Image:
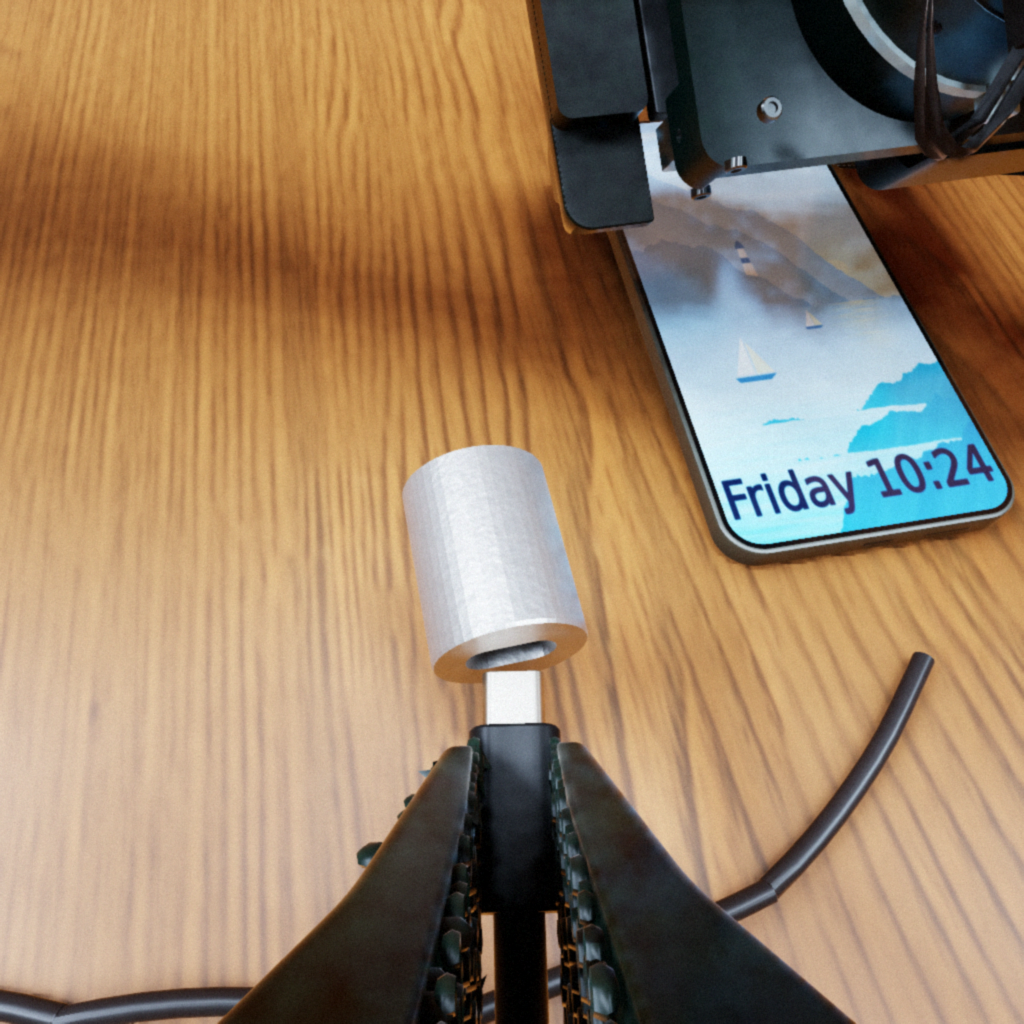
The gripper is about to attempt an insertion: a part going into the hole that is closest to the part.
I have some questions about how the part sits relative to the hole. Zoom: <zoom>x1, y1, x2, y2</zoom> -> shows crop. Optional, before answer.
<zoom>360, 504, 880, 1024</zoom>
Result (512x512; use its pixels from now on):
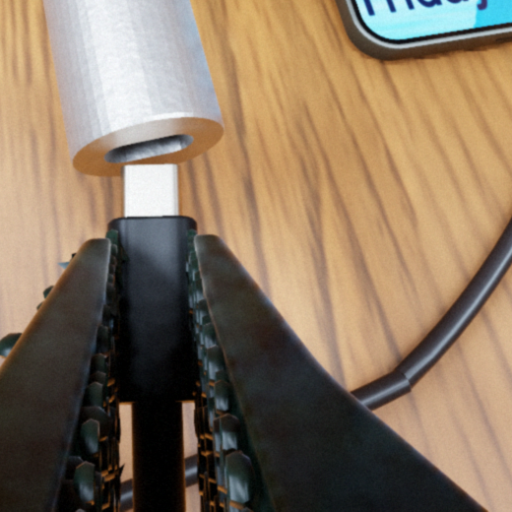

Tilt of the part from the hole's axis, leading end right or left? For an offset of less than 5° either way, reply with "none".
right
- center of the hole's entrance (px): (148, 148)
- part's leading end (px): (150, 166)
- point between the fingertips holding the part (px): (153, 277)
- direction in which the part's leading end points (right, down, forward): [-0.03, -0.87, 0.49]
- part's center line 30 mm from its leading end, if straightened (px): (203, 406)
